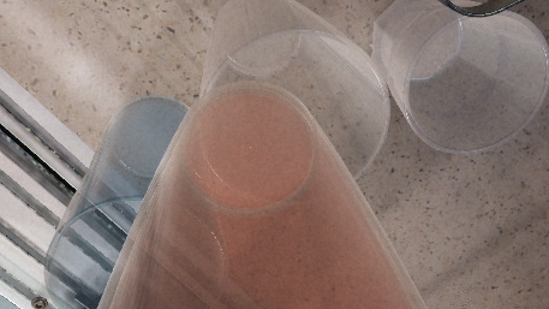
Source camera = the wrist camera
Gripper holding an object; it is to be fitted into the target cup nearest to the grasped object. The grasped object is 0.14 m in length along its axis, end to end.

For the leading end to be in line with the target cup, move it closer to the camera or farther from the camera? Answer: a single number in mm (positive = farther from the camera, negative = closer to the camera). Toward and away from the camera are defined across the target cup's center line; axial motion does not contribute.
-0.3

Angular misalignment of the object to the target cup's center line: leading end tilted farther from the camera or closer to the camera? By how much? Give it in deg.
Farther, 1 degree

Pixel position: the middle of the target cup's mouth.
[296, 123]

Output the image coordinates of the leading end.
[248, 144]

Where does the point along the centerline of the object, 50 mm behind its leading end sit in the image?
[252, 214]

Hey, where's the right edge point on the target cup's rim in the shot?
[384, 96]

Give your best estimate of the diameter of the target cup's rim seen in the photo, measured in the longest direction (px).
184 px

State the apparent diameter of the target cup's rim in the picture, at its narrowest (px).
163 px

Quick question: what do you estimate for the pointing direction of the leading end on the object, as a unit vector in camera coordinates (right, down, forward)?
[-0.07, -0.38, 0.92]

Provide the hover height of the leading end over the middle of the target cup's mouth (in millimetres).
4.6 mm

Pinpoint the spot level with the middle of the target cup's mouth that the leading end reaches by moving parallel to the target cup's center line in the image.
[247, 139]
